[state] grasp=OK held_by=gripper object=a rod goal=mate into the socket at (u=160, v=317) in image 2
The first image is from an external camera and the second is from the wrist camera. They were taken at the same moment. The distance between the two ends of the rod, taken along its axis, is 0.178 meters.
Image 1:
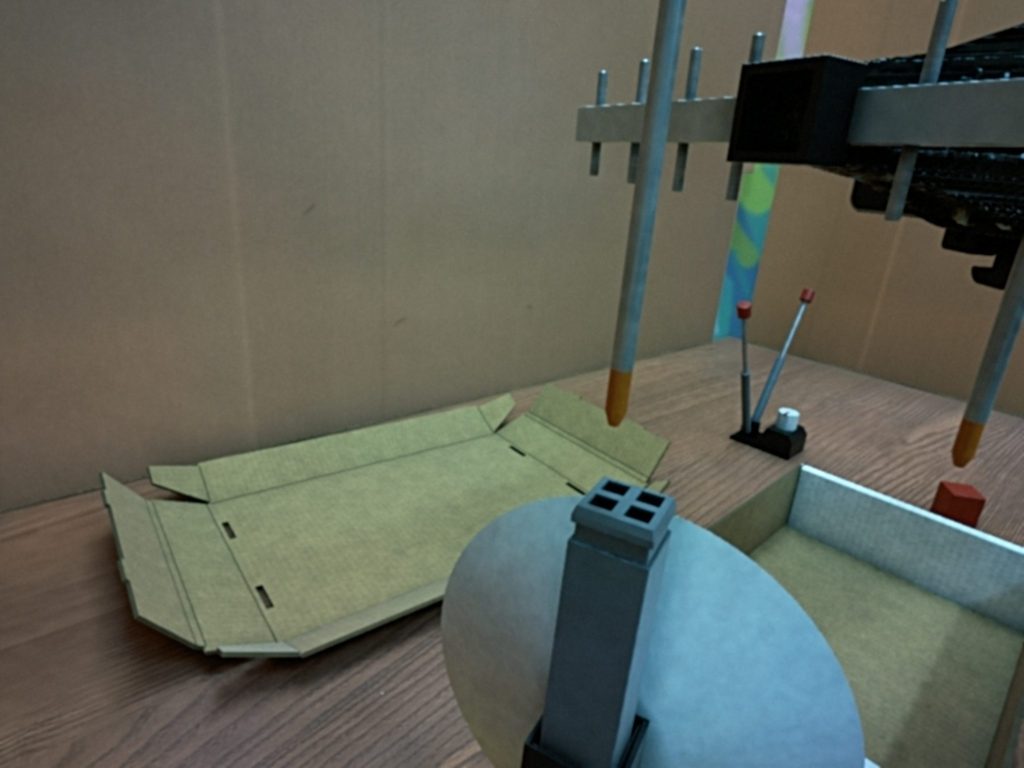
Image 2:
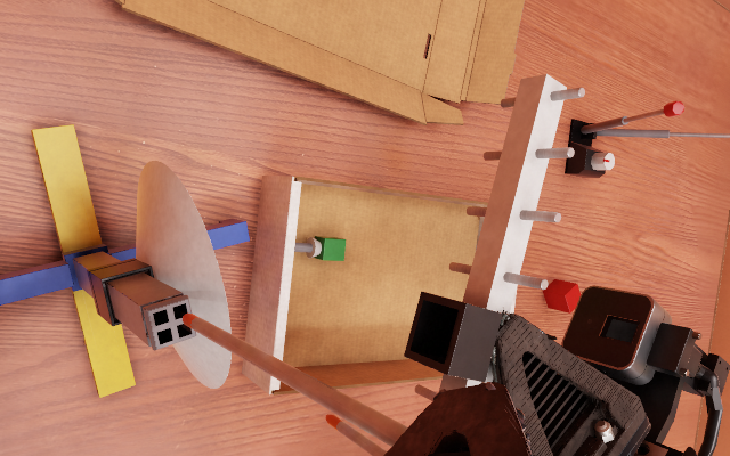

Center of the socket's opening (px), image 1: [603, 502]
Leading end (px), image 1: [613, 425]
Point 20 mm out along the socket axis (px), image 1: [614, 424]
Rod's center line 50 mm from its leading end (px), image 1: [644, 205]
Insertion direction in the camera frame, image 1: [-0.08, 0.94, 0.34]
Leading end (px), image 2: [185, 317]
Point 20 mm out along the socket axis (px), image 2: [173, 328]
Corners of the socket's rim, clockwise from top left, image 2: [152, 313], [166, 309], [169, 322], [155, 326]
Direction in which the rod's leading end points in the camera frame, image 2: [-0.59, -0.06, 0.81]
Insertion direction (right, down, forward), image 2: [-0.56, -0.09, 0.83]
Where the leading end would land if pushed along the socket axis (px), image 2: [173, 309]
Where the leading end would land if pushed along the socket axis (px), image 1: [604, 489]

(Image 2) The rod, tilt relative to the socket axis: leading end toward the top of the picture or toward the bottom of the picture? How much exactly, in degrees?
Down, 1.4 degrees

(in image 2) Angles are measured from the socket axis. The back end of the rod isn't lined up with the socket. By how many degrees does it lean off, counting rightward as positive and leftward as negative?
+2.2°

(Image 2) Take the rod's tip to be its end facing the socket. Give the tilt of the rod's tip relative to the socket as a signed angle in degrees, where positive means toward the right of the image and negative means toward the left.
-2.2°

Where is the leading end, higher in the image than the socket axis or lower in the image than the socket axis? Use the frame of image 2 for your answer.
Higher

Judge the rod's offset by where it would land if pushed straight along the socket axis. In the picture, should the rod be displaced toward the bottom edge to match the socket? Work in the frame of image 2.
Yes

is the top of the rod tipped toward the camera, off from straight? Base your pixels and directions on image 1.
no

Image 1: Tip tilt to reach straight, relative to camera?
2.6° away from the camera.
